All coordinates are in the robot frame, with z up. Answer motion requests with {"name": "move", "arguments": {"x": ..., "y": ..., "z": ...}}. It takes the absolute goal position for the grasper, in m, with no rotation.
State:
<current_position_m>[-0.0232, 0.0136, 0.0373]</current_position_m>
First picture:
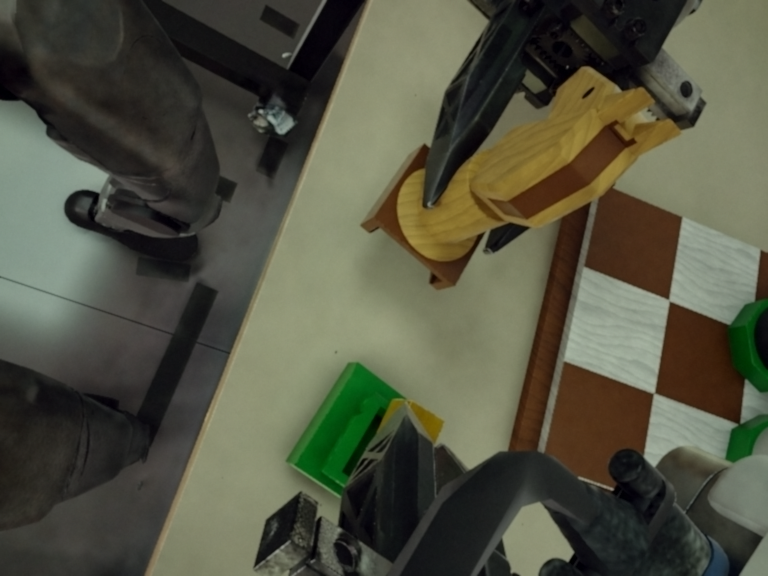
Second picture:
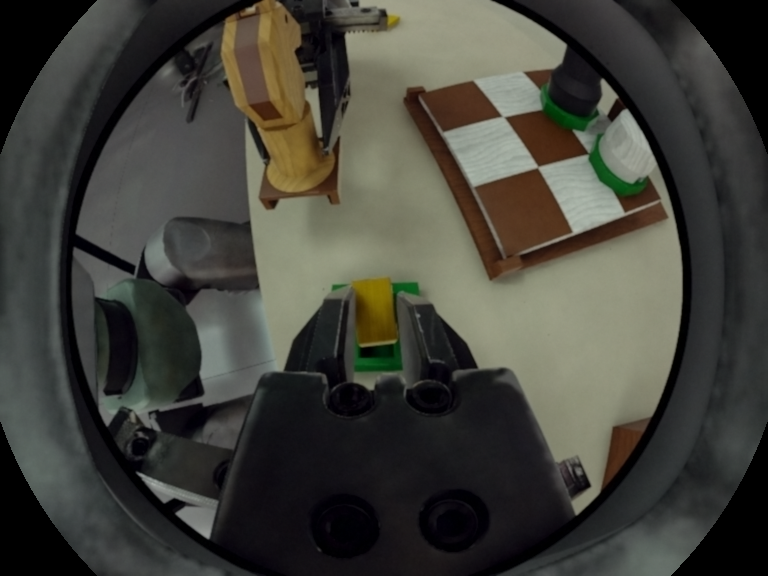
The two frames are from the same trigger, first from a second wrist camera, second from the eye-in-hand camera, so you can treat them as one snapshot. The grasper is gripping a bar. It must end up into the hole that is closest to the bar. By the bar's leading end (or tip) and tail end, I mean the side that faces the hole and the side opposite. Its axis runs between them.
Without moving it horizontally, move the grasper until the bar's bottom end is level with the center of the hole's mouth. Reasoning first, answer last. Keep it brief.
Now at [-0.0232, 0.0136, 0.0373]
Move by [0.0000, 0.0000, -0.0077]
x: -0.0232 + 0.0000 = -0.0232
y: 0.0136 + 0.0000 = 0.0136
z: 0.0373 - 0.0077 = 0.0296
Final answer: {"name": "move", "arguments": {"x": -0.0232, "y": 0.0136, "z": 0.0296}}
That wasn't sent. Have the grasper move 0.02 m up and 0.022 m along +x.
{"name": "move", "arguments": {"x": -0.0012, "y": 0.0136, "z": 0.0573}}
